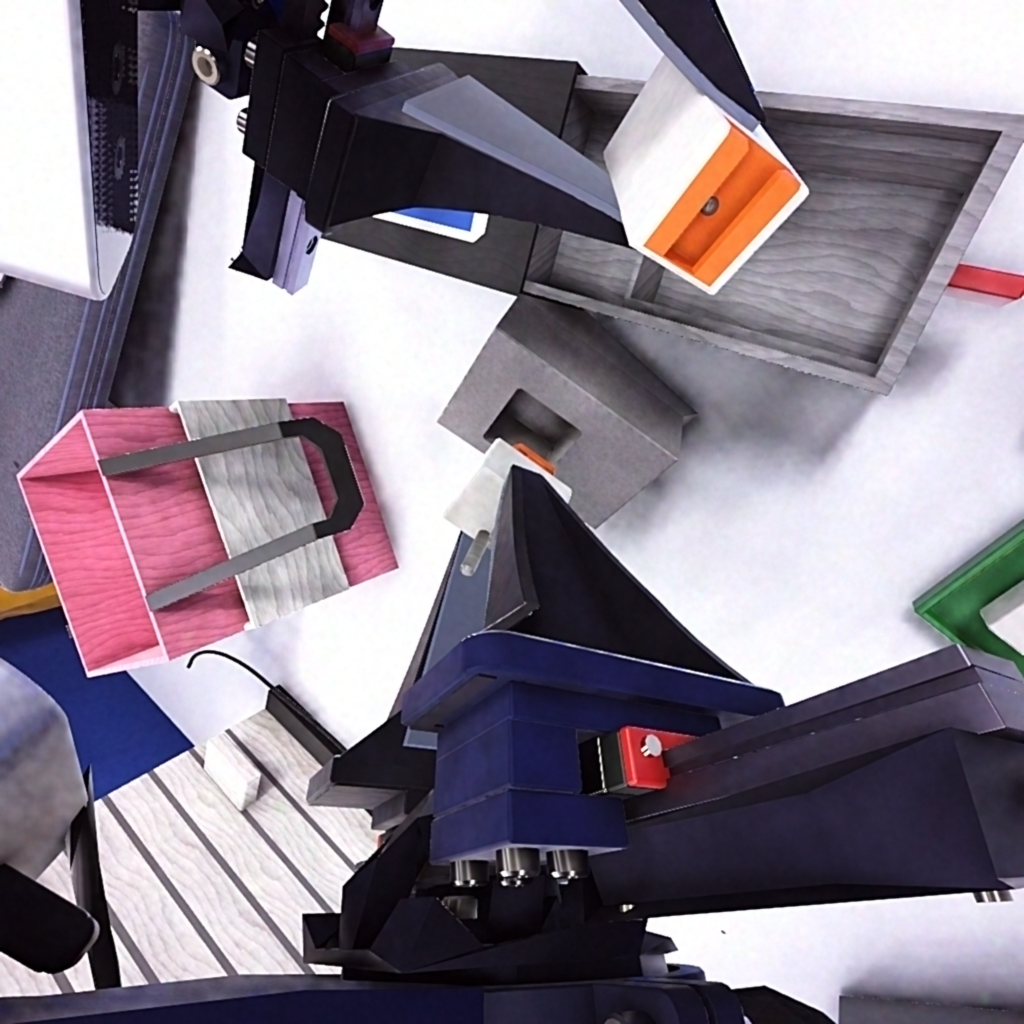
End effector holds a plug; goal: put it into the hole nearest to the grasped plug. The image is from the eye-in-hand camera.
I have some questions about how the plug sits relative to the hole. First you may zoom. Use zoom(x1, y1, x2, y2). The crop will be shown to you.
zoom(340, 300, 690, 650)
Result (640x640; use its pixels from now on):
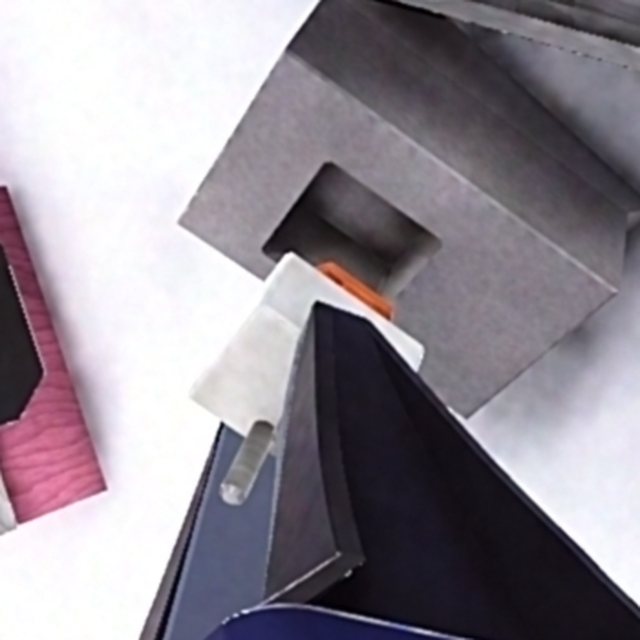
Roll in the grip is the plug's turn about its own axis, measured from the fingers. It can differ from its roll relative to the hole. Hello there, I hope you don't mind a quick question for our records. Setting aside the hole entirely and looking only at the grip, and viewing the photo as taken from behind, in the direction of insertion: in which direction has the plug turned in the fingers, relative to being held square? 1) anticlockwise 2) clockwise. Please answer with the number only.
2
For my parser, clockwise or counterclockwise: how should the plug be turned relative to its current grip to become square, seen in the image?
counterclockwise
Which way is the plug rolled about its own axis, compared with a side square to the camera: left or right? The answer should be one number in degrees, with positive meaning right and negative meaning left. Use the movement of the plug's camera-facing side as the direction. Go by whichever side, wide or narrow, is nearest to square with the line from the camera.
12
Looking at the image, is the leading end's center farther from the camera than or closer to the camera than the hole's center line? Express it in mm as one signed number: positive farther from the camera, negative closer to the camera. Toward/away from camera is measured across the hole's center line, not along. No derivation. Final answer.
-7.2
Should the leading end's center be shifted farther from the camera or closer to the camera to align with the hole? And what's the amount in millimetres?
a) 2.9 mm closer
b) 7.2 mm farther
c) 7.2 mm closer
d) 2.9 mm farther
b
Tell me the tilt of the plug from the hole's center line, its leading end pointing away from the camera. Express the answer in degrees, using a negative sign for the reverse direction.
0
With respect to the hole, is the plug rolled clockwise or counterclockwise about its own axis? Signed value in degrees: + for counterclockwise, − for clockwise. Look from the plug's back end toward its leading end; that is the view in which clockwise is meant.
-1
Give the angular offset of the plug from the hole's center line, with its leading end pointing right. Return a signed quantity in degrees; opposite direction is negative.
1
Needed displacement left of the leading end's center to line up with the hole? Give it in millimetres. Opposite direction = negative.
2.2
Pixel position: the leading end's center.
[328, 321]
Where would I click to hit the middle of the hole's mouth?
[349, 247]
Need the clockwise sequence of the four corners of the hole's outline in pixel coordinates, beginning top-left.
[327, 158], [445, 242], [368, 325], [258, 251]
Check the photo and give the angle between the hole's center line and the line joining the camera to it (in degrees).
37°
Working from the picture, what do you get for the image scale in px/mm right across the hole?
5.2
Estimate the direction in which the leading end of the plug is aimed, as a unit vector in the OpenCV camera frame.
[0.30, -0.64, 0.71]
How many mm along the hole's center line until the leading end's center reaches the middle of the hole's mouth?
30.2 mm
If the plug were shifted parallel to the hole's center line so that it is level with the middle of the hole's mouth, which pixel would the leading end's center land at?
[372, 223]
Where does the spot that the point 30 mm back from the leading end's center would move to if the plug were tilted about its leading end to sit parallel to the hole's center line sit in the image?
[273, 446]
